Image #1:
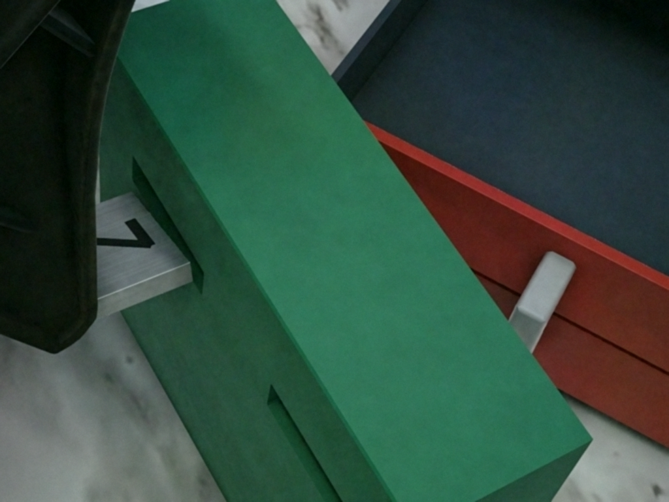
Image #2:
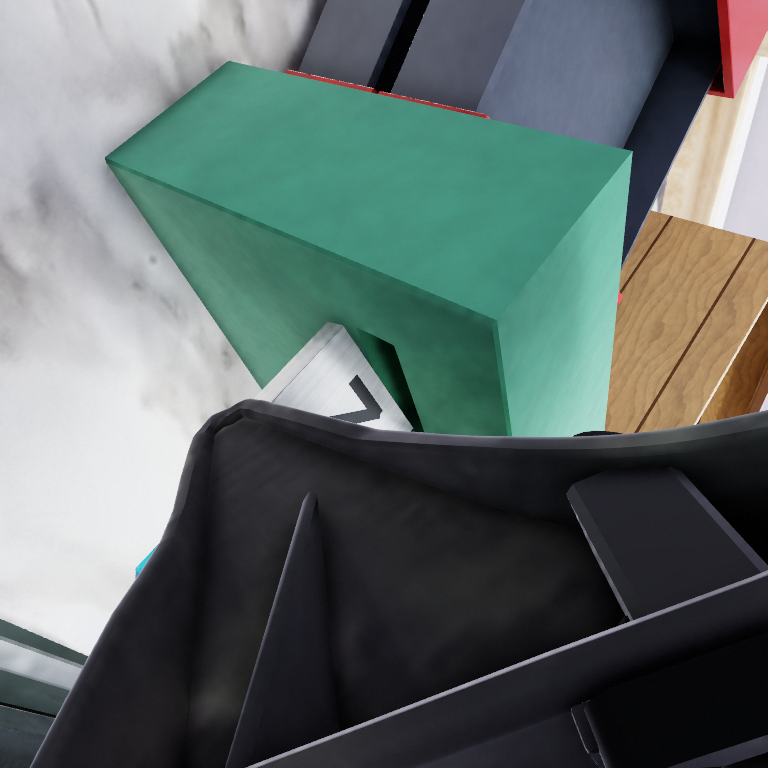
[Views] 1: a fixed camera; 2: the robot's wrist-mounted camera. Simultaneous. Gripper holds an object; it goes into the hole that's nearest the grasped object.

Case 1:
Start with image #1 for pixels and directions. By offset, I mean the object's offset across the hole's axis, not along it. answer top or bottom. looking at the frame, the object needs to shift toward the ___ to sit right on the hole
top
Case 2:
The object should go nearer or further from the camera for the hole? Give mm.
Nearer, 5.5 mm.
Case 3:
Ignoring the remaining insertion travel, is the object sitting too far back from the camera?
Yes.
